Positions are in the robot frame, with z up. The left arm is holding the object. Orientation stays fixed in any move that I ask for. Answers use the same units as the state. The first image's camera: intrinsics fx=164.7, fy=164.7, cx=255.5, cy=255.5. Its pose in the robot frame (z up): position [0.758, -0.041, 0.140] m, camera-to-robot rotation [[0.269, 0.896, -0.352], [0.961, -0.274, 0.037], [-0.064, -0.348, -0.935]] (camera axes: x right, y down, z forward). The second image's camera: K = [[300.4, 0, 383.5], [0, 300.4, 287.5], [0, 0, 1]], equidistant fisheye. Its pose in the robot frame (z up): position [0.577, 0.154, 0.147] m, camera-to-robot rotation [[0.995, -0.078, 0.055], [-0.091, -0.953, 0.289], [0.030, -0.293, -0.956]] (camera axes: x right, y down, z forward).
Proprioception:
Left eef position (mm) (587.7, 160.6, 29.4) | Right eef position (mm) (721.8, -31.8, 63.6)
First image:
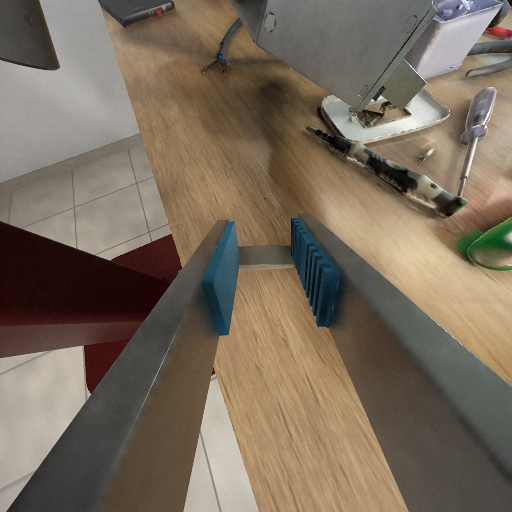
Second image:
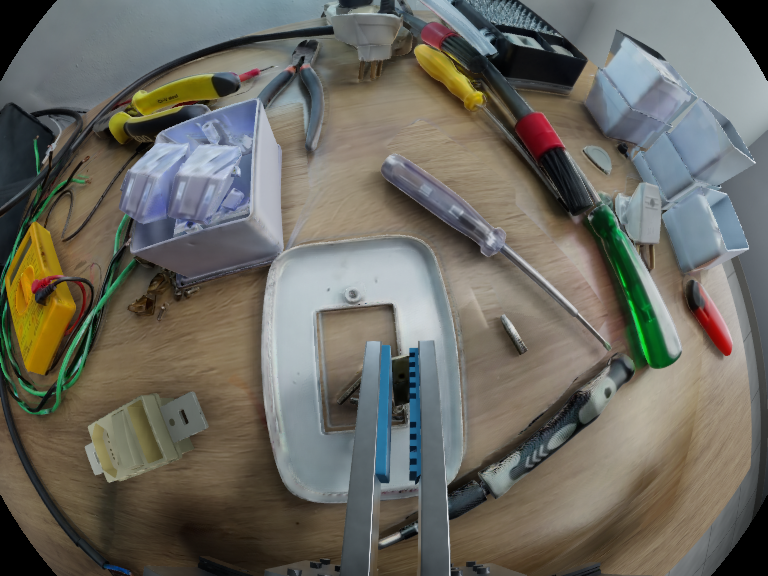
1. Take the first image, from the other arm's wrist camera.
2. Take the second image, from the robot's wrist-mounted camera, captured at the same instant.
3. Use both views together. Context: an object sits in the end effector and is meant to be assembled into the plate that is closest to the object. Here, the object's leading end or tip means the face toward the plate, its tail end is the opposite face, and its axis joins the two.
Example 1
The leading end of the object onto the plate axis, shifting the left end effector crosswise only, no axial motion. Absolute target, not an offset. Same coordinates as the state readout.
(570.2, 167.4, 29.4)
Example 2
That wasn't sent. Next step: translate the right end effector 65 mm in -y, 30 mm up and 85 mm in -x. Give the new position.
(636.8, -96.8, 93.6)
